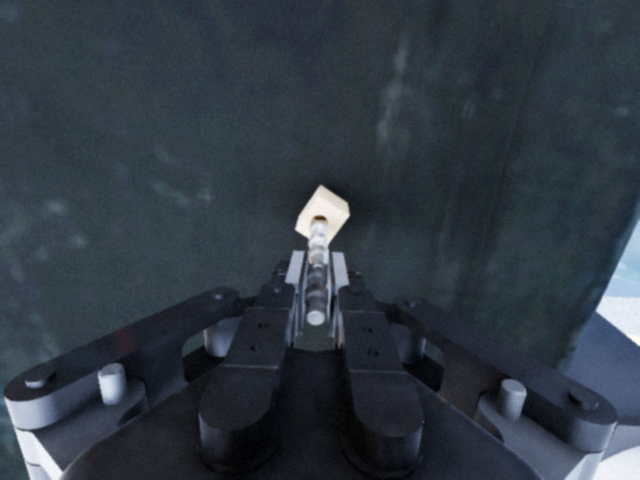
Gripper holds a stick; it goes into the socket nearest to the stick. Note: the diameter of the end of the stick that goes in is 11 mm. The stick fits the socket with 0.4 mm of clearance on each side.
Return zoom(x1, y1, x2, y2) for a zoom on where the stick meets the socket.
zoom(260, 200, 360, 300)
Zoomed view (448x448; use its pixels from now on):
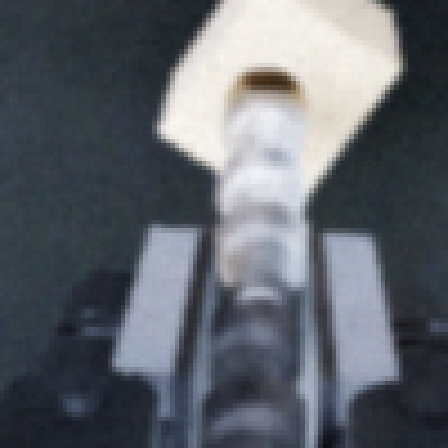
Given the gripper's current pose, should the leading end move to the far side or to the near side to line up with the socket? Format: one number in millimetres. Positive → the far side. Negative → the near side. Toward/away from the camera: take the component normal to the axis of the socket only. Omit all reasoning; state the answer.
-0.5
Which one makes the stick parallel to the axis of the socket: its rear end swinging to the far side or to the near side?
Near side
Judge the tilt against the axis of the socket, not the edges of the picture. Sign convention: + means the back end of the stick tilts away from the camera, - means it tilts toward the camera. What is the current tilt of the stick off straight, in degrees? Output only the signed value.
+6
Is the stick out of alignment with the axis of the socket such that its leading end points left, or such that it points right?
Left
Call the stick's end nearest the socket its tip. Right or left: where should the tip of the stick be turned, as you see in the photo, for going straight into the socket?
right
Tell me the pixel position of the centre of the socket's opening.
[266, 109]
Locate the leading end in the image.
[265, 125]
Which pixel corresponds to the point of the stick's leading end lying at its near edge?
[269, 87]
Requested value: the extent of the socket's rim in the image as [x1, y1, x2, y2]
[223, 67, 310, 150]
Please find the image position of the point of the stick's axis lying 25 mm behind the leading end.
[260, 219]
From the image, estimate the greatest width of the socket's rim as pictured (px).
87
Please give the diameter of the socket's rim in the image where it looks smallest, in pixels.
82
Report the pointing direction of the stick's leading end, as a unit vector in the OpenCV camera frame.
[0.02, -0.48, 0.88]
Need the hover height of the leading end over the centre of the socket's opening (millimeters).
4.6
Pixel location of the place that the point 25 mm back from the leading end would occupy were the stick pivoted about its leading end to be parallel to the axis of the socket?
[256, 199]
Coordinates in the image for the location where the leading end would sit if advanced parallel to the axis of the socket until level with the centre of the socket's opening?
[266, 113]
